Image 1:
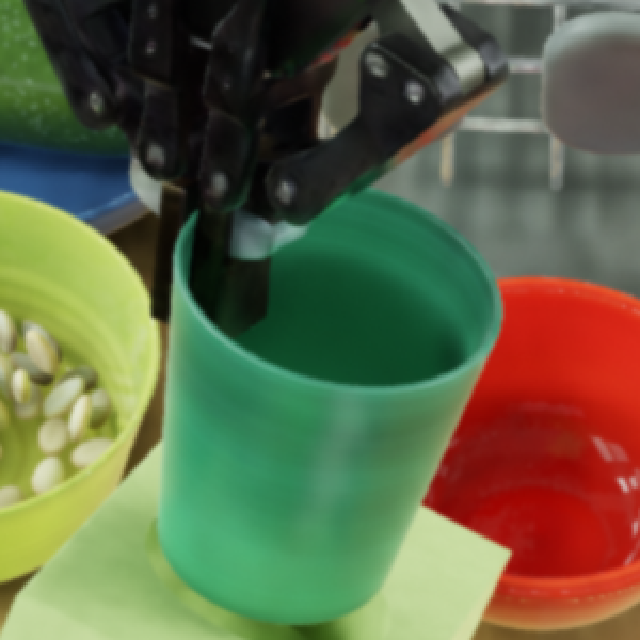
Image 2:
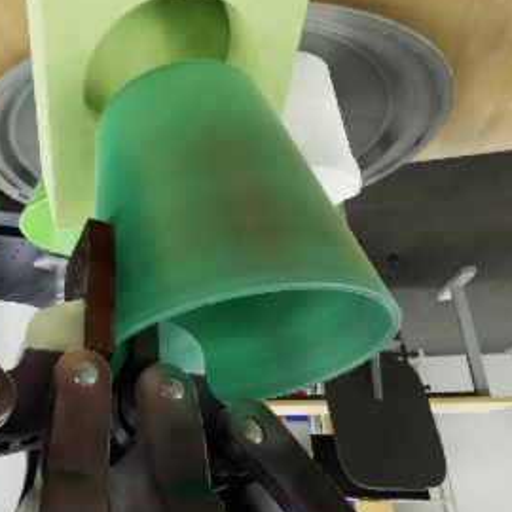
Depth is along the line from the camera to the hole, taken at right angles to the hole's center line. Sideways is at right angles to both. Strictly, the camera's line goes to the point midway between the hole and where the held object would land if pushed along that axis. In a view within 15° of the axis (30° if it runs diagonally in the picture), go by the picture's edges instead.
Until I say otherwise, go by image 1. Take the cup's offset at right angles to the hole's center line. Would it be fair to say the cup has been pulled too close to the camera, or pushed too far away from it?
pulled
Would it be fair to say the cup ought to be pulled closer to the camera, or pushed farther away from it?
pushed
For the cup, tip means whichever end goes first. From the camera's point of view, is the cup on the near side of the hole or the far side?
The near side.
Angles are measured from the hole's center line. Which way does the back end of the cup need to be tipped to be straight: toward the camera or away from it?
The back end needs to be tipped away from the camera.
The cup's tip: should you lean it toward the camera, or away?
toward
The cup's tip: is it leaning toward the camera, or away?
away
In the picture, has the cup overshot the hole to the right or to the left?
It has overshot to the left.
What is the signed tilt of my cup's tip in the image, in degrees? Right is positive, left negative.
7°
